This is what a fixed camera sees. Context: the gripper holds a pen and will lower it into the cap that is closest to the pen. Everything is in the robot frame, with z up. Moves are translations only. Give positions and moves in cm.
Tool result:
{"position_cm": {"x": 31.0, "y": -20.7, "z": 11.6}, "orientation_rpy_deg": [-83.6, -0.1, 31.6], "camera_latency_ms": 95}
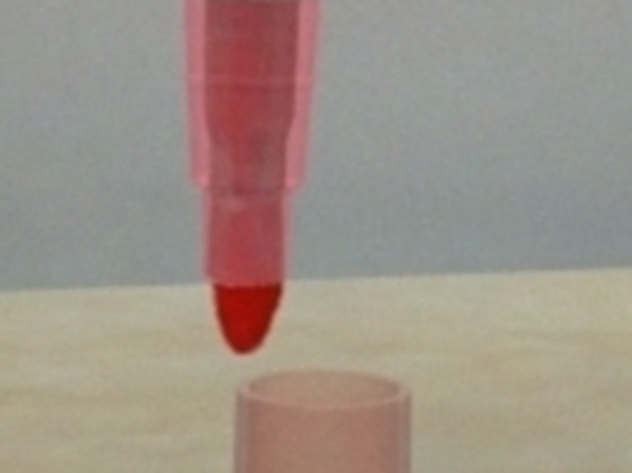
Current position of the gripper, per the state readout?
{"x": 31.0, "y": -20.7, "z": 11.6}
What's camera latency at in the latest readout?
95 ms
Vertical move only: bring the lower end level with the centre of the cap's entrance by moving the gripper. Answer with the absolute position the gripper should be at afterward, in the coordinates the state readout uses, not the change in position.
{"x": 31.0, "y": -20.7, "z": 11.4}
